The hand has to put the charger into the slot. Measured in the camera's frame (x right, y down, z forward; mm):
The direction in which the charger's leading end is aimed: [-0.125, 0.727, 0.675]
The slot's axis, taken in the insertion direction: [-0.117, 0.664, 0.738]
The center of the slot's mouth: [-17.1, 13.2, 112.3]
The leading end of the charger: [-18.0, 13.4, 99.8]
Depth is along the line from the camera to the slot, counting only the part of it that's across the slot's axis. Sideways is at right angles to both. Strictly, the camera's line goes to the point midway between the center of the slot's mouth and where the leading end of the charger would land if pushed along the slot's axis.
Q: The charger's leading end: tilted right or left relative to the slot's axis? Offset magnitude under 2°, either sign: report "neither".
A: neither

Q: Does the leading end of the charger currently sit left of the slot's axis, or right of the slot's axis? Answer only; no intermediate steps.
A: left

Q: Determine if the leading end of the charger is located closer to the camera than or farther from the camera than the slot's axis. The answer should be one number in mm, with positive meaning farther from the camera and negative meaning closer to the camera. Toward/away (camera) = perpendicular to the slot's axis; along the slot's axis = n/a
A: -8.2

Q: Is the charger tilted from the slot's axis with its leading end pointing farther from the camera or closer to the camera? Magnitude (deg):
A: closer, 5°
